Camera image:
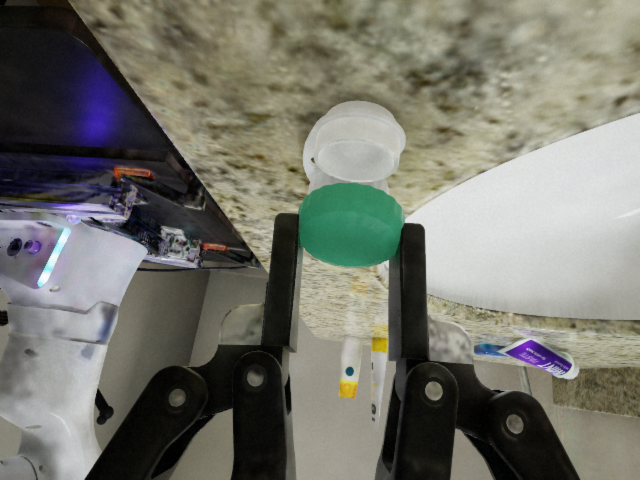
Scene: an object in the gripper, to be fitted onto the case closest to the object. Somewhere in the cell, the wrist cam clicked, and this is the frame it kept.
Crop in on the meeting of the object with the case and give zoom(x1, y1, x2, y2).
zoom(240, 80, 440, 280)
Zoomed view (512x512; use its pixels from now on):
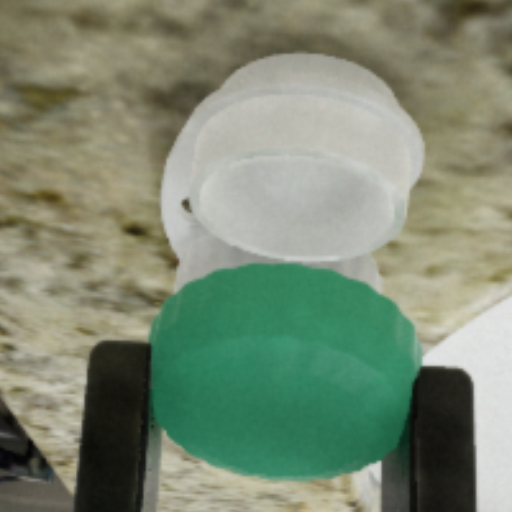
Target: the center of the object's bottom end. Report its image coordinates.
(284, 353)
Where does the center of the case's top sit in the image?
(295, 211)
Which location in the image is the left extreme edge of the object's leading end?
(149, 339)
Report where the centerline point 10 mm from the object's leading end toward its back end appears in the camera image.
(276, 424)
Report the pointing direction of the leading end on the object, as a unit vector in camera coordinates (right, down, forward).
[0.13, -0.82, 0.56]
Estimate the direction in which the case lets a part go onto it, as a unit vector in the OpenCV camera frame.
[0.13, -0.94, 0.32]
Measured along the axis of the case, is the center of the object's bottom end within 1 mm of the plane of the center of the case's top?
no
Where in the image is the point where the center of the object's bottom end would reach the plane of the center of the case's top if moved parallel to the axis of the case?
(301, 211)
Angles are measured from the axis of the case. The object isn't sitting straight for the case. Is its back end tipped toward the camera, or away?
Toward
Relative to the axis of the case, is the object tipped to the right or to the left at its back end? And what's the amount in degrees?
1° right
